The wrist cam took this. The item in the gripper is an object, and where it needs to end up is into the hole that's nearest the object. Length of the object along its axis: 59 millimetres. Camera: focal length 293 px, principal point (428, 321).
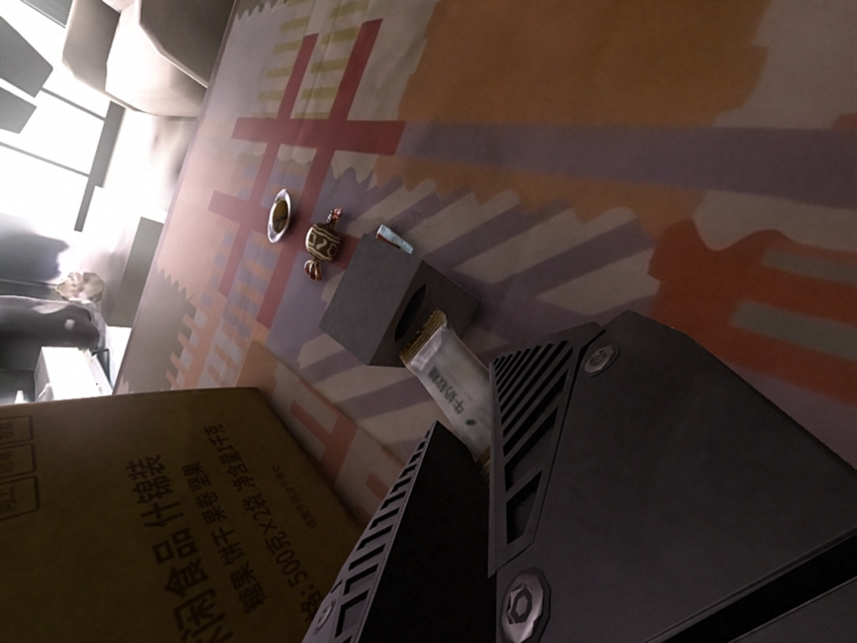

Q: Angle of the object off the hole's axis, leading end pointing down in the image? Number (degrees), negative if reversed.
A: -15

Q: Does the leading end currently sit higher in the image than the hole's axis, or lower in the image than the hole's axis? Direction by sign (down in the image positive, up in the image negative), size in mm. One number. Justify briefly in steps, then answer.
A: Leading end at (417, 331), hole at (410, 313)
Gap along the axis ≈ 4.1 mm
Pushed straight in, it lands at (409, 327)
Its miss has a component of 12.2 px down in the image
Scale that way ≈ 2.55 px/mm
Offset = 12.2 / 2.55 = 4.8 mm
=> 4.8

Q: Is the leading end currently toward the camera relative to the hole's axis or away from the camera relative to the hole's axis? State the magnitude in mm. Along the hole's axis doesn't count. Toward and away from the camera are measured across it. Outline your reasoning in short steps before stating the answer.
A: Leading end at (417, 331), hole at (410, 313)
Gap along the axis ≈ 4.1 mm
Pushed straight in, it lands at (409, 327)
Its miss has a component of 6.6 px away from the camera
Scale that way ≈ 1.4 px/mm
Offset = 6.6 / 1.4 = 4.7 mm
=> Away, 4.7 mm

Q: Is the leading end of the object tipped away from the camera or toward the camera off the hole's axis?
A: Away

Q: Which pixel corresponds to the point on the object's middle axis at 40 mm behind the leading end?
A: (484, 412)

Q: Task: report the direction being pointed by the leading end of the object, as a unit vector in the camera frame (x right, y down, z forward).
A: [-0.55, -0.62, 0.56]

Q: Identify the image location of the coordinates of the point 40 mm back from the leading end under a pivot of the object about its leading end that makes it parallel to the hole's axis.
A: (507, 388)
